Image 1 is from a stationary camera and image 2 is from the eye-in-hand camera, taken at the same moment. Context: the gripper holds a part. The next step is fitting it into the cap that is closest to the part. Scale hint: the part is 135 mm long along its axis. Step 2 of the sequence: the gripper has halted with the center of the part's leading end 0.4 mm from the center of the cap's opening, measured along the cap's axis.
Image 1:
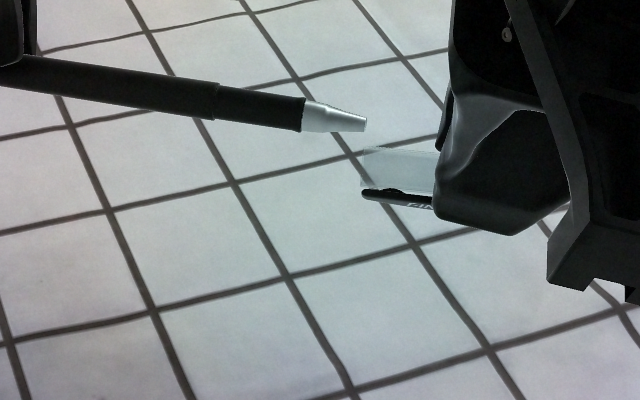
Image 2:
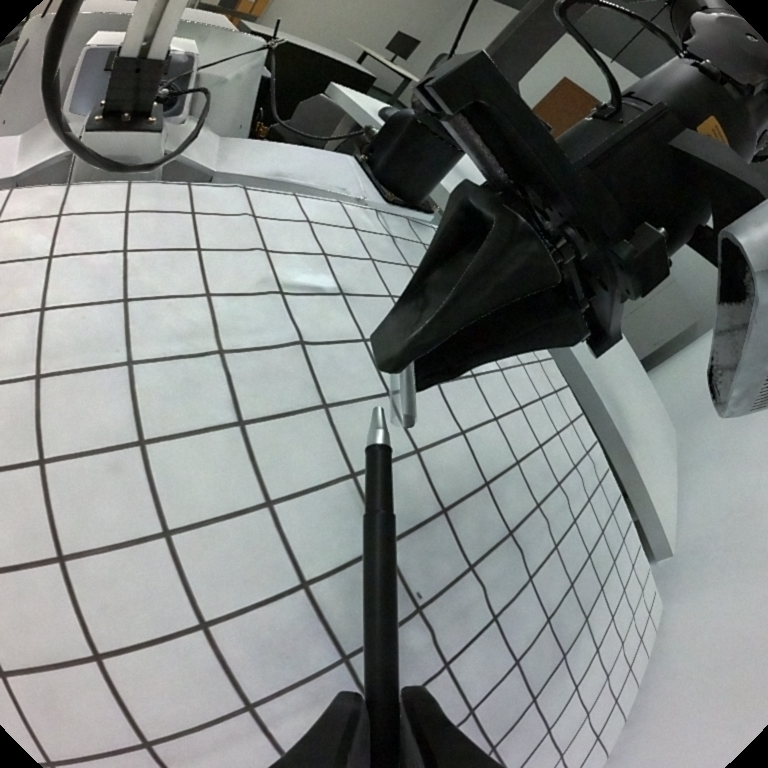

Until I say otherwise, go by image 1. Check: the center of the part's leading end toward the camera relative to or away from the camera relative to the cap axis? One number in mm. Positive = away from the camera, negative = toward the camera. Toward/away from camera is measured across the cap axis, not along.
8.6

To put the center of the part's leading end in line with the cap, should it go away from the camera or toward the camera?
Toward

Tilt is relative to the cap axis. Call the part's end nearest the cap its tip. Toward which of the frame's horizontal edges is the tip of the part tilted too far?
Toward the bottom edge

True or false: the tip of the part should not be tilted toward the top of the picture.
False
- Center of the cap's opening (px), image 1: (362, 166)
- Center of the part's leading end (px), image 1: (366, 124)
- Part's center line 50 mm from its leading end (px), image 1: (162, 93)
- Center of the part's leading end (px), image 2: (378, 408)
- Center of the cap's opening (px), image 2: (403, 421)
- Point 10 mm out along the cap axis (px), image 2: (405, 446)
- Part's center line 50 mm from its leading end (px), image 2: (379, 561)
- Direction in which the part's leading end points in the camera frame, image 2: [-0.02, -0.78, 0.62]
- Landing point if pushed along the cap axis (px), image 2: (378, 407)
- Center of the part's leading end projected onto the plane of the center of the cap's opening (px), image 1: (368, 125)
